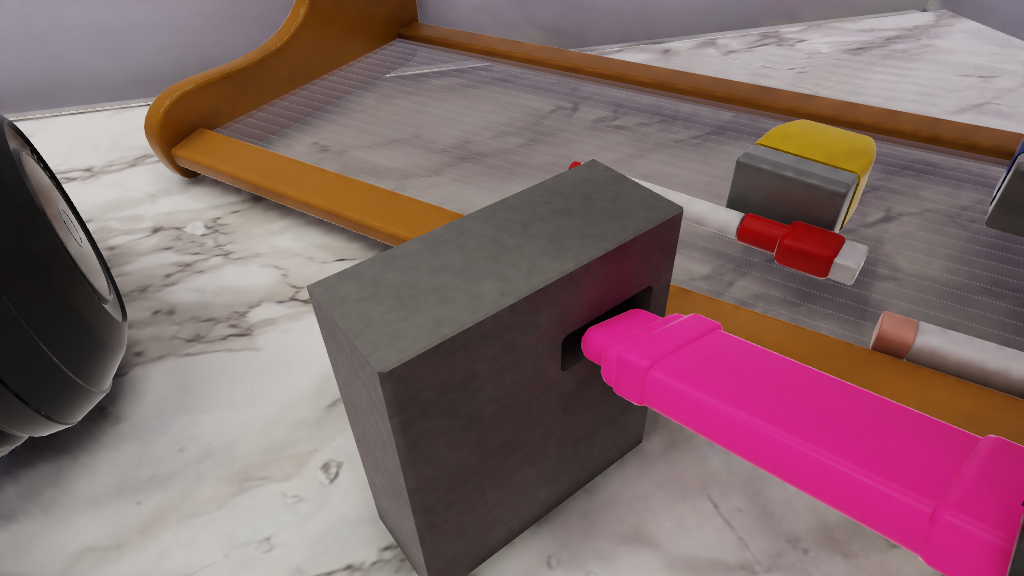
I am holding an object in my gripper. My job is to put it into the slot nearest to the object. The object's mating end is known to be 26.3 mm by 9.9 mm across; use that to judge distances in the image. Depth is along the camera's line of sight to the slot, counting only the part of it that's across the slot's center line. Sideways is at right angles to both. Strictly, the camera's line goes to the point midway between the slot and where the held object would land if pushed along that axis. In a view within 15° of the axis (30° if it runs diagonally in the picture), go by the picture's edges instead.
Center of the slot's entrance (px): (608, 327)
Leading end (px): (606, 328)
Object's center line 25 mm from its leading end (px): (709, 377)
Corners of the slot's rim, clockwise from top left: (561, 338), (653, 282), (648, 318), (560, 374)
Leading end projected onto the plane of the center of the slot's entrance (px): (601, 324)
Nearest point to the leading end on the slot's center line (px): (613, 331)

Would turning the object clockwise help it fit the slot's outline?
No.

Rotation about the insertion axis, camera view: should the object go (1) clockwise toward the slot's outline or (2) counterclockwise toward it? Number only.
2

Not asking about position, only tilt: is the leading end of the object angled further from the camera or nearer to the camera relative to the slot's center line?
Further

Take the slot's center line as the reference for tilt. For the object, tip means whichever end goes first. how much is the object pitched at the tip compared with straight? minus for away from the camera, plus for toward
-5.2°

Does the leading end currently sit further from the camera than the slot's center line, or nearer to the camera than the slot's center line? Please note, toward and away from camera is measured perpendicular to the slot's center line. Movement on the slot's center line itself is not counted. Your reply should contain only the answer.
Nearer

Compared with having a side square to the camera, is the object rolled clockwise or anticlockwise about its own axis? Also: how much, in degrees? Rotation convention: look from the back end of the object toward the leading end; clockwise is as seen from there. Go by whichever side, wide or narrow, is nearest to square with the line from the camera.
Anticlockwise, 32.9°

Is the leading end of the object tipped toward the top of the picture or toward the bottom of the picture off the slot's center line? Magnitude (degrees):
Down, 10.2°
